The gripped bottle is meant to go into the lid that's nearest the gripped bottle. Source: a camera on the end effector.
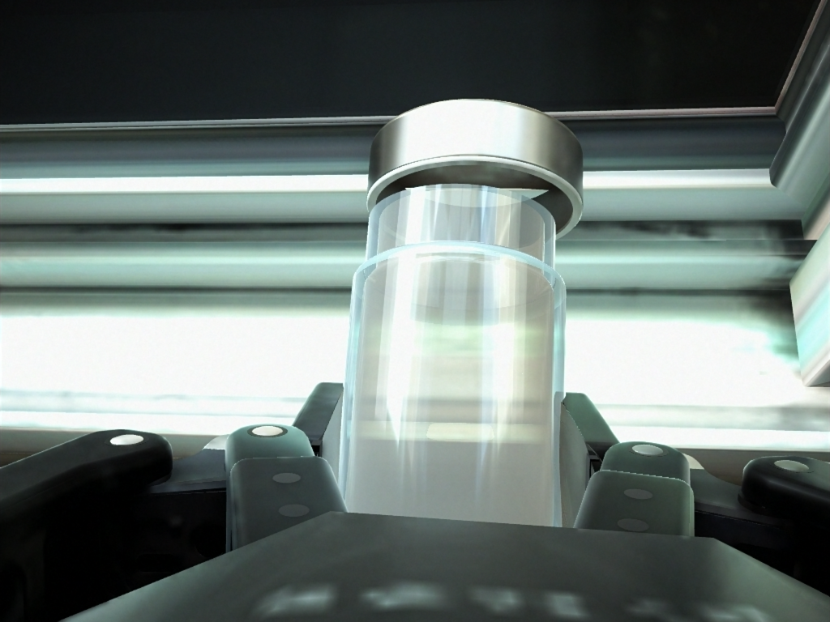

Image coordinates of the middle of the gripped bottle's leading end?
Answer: (461, 226)
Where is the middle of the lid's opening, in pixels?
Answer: (473, 212)
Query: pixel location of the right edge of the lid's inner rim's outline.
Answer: (572, 215)
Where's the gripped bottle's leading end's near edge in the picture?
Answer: (462, 182)
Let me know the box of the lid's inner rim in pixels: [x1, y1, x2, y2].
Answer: [376, 164, 573, 251]
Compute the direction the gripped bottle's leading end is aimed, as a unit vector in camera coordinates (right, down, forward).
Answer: [0.06, -0.94, 0.33]
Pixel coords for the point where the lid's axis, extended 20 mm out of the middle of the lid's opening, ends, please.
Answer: (470, 303)
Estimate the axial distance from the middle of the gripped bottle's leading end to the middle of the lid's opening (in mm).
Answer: 2 mm
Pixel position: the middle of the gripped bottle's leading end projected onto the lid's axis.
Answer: (473, 222)
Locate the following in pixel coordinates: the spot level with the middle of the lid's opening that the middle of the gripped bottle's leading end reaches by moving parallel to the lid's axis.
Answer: (461, 216)
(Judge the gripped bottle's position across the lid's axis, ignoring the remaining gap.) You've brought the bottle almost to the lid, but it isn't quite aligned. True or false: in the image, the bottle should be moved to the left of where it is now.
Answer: False
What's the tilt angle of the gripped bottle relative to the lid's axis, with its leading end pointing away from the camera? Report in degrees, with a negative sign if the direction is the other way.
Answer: 0
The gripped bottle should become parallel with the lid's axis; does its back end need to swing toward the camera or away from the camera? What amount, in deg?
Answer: 0°
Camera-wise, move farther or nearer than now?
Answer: Nearer
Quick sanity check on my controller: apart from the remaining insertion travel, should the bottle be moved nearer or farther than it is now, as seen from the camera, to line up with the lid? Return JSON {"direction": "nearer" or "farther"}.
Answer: {"direction": "nearer"}
